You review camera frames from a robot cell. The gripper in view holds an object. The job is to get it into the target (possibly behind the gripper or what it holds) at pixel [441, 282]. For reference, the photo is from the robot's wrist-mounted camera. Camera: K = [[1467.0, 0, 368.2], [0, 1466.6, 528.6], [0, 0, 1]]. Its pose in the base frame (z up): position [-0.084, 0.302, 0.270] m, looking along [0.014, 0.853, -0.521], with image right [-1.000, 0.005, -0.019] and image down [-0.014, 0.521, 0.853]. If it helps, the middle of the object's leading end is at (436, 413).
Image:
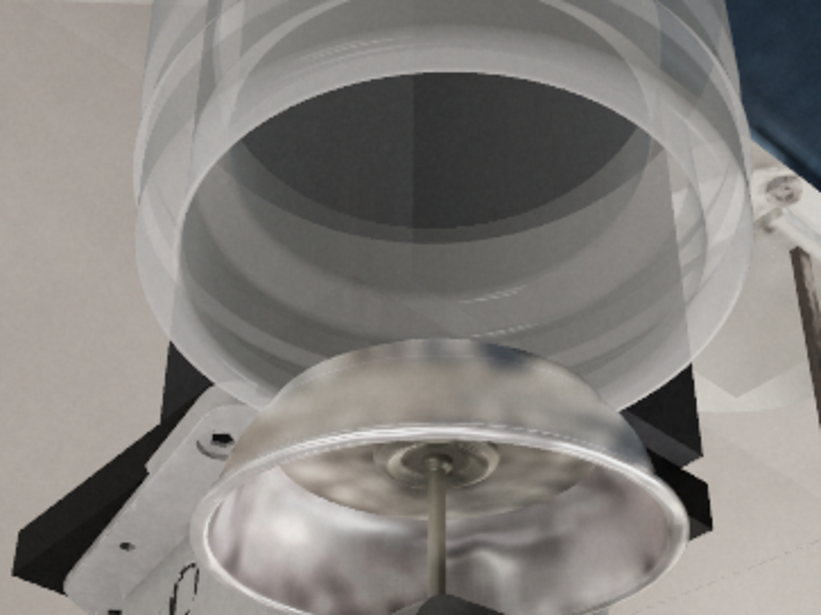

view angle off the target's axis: 49°
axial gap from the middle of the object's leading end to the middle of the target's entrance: 12.5 mm
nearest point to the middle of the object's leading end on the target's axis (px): (442, 382)
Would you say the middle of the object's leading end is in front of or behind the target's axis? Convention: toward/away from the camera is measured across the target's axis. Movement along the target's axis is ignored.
behind
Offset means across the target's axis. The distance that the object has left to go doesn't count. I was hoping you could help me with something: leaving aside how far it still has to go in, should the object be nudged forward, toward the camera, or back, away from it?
forward
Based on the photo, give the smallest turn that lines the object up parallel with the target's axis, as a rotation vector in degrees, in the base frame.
[7, 0, 0]
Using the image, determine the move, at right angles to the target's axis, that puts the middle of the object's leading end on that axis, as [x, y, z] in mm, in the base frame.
[-0.4, -5.2, 0.0]
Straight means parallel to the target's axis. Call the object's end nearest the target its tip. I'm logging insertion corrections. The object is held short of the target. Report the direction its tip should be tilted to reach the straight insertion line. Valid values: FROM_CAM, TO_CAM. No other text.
FROM_CAM
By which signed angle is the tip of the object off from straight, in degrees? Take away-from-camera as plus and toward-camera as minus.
-7°
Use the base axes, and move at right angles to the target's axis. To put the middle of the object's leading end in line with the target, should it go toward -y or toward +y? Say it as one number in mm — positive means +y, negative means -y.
-5.2
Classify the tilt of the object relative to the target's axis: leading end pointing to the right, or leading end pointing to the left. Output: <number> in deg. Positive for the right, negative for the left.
0
